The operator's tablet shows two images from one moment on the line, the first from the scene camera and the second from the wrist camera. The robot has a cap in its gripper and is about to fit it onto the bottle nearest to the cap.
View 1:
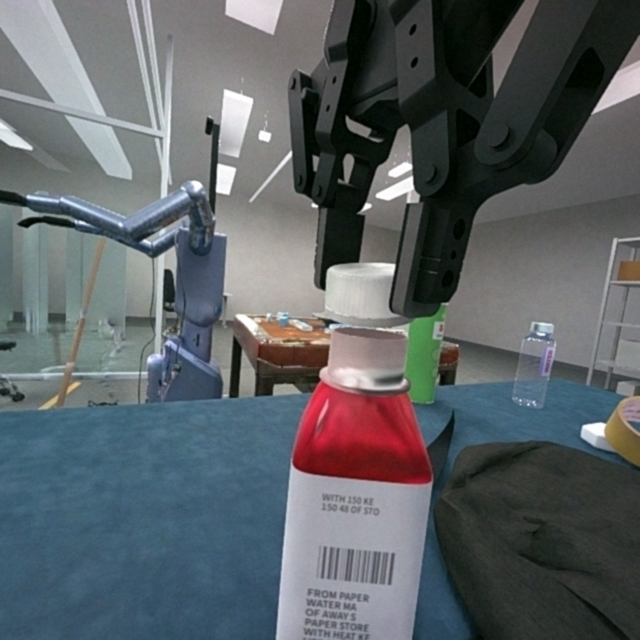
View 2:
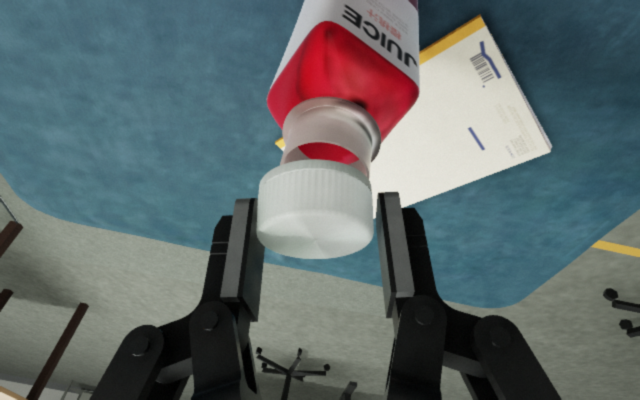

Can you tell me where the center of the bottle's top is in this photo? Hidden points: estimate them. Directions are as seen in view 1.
[369, 332]

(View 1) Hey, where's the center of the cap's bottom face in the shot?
[369, 312]

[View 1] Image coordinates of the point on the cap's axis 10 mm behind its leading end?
[371, 290]

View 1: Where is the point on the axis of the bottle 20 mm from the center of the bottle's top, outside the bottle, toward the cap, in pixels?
[374, 287]

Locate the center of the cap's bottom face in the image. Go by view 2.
[315, 190]

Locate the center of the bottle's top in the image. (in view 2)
[324, 174]

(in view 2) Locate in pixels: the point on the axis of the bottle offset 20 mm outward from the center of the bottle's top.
[316, 216]

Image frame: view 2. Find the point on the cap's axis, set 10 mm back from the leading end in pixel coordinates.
[315, 215]

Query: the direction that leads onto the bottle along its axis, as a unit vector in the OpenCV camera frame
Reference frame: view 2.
[0.14, -0.76, 0.63]

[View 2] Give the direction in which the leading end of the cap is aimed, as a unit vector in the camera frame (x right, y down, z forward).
[-0.01, -0.88, 0.48]

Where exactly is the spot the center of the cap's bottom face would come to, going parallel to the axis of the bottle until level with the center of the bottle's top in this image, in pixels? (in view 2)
[319, 173]

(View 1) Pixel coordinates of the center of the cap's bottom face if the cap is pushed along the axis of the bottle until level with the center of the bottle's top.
[367, 331]

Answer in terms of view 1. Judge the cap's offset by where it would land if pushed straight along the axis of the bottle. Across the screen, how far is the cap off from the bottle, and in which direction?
1.0 mm to the left

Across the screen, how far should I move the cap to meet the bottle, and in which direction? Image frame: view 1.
1.0 mm to the right

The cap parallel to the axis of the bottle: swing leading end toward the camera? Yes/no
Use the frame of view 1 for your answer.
Yes

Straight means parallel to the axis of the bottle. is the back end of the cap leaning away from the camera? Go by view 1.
no

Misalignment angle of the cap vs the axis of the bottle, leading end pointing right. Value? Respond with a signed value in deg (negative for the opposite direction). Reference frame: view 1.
+3

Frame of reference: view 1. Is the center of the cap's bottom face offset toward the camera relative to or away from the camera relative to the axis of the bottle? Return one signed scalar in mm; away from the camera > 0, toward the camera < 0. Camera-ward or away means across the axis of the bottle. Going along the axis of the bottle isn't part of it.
+1.8

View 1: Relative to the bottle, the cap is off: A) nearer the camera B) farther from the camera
B
